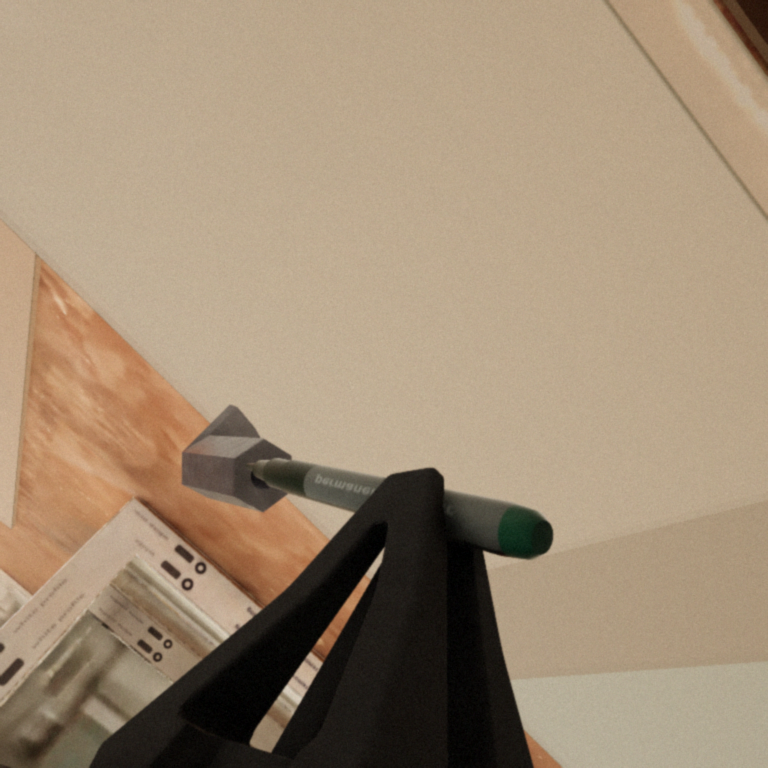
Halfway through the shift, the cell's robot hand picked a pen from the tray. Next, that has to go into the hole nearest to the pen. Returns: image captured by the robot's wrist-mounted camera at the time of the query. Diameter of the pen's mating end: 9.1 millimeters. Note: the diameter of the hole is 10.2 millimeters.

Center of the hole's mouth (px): (264, 475)
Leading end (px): (246, 465)
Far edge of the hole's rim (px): (276, 477)
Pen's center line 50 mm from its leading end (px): (319, 483)
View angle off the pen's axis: 24°
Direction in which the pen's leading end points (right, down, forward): [-0.59, 0.01, 0.81]
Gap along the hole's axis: 4 mm
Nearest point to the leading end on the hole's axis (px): (269, 476)
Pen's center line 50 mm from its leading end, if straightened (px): (323, 476)
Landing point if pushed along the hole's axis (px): (240, 464)

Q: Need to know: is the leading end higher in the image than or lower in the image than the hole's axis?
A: Higher

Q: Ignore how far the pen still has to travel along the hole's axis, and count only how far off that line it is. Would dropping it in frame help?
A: Yes

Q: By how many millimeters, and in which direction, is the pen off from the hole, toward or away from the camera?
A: 10 mm toward the camera

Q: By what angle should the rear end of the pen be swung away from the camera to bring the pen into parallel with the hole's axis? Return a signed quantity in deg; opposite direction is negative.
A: 1

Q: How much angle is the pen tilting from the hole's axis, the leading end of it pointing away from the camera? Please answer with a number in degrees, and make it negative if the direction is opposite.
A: 1

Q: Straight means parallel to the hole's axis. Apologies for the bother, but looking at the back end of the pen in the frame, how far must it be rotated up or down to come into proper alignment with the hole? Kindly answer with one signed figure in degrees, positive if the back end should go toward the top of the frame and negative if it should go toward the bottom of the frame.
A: +2°

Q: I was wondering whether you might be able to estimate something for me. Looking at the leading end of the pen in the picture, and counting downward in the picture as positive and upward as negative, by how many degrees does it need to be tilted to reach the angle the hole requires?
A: +2°
